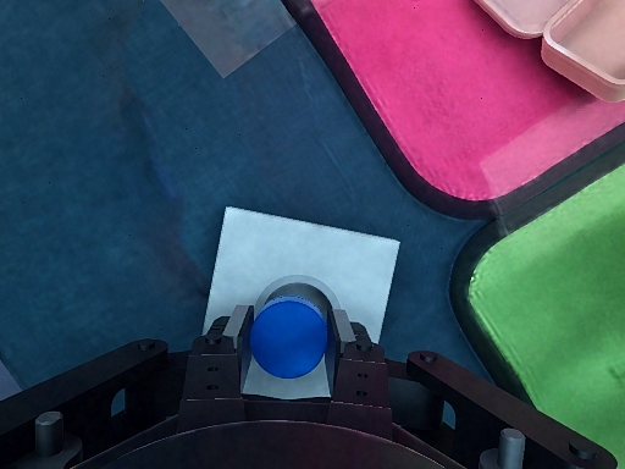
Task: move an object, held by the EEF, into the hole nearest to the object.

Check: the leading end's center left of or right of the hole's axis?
left

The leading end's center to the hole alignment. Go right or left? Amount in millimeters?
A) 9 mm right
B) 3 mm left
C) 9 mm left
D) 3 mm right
D

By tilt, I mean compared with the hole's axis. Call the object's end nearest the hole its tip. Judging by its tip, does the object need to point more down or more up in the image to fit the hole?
up

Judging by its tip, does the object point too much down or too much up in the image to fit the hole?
down

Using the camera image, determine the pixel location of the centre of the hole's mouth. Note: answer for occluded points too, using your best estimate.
(297, 318)

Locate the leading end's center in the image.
(289, 331)

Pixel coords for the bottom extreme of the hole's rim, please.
(297, 354)

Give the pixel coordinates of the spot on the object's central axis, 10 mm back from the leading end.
(289, 336)

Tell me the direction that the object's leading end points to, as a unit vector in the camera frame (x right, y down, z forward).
[-0.04, 0.02, 1.00]

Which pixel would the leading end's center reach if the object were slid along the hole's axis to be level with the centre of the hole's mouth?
(290, 319)
